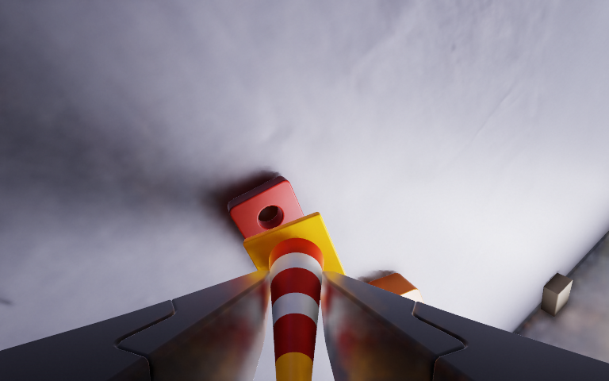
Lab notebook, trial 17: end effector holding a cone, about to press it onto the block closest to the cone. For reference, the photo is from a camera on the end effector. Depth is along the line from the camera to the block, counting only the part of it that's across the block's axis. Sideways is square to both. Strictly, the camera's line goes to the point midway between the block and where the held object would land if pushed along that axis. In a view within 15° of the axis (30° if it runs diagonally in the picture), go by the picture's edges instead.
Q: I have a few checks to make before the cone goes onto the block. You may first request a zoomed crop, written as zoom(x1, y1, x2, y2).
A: zoom(150, 71, 460, 381)
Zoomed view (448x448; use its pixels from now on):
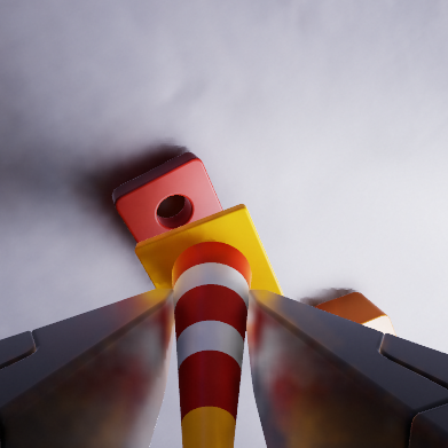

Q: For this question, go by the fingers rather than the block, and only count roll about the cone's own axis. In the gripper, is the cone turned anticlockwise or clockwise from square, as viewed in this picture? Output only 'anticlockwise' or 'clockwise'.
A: anticlockwise

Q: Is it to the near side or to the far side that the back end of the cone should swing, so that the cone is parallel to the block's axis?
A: far side

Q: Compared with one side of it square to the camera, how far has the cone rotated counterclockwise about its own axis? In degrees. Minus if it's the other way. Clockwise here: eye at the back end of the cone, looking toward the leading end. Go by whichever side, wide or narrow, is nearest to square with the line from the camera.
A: 23.9

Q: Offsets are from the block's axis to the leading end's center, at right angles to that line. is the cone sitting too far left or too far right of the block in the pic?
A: too far right

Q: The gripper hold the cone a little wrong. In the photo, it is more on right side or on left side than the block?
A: Right side

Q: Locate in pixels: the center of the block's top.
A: (189, 238)

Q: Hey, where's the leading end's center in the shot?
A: (211, 269)

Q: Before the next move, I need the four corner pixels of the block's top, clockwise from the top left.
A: (110, 202), (199, 155), (248, 265), (179, 310)

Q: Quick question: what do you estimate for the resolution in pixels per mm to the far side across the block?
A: 2.8

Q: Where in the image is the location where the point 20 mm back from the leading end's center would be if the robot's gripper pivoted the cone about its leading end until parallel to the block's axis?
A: (250, 328)

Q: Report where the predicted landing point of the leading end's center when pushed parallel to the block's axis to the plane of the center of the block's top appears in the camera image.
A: (191, 237)

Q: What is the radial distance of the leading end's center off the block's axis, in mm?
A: 0.7
